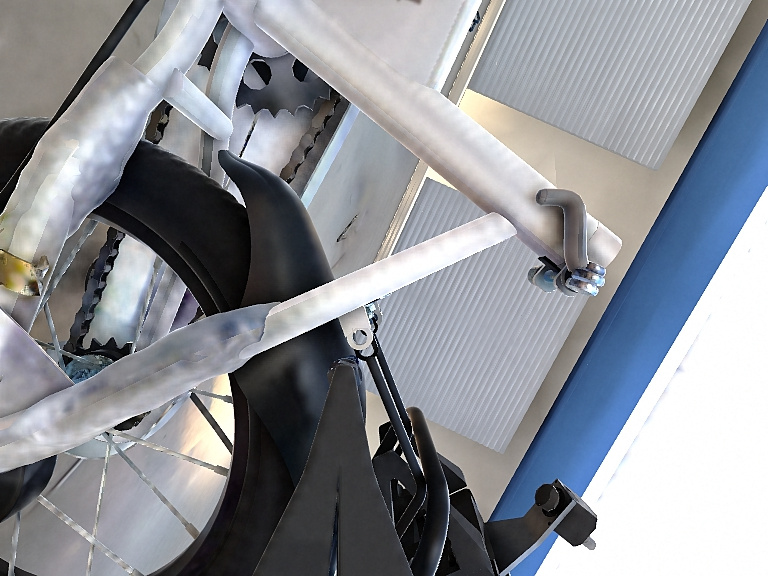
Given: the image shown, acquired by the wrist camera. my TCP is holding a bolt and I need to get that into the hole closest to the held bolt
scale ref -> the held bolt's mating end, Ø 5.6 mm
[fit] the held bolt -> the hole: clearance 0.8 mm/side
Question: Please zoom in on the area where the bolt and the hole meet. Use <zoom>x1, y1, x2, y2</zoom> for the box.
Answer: <zoom>310, 280, 410, 380</zoom>
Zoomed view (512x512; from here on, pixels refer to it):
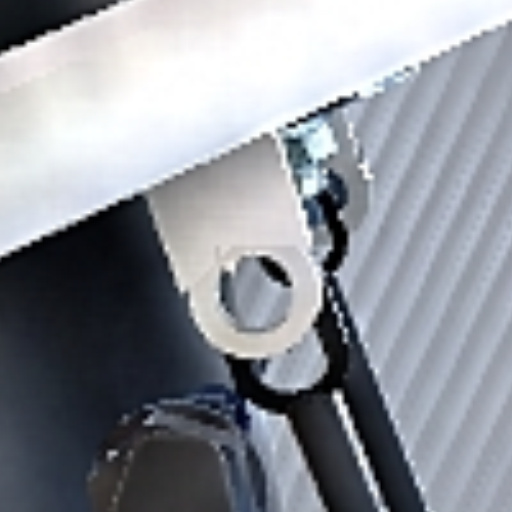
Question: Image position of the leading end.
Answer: [213, 421]
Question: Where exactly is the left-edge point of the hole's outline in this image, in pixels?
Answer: [214, 294]
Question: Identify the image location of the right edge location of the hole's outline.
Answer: [293, 294]
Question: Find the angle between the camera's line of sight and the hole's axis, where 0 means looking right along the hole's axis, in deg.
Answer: 13
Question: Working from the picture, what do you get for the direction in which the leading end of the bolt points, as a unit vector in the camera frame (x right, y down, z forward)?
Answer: [0.04, -0.05, 1.00]
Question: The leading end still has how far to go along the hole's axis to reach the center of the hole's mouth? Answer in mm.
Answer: Can't tell exactly from nearly end-on: roughly 23 to 41 mm. A side view would settle it.
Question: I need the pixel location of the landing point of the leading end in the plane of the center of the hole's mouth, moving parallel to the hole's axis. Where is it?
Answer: [252, 339]
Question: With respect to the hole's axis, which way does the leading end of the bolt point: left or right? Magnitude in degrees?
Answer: Unclear from this view: probably between 26 degrees left and 5 degrees right. A closer look or another angle would help.
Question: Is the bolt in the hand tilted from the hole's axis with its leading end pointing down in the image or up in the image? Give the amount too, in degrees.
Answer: Hard to tell from this view: somewhere between 13 degrees up and 18 degrees down. I'd look again from closer, or from another side.
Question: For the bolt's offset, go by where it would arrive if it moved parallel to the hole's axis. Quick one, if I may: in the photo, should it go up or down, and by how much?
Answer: Up, 4.2 mm
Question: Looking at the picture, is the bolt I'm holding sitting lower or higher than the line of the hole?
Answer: lower
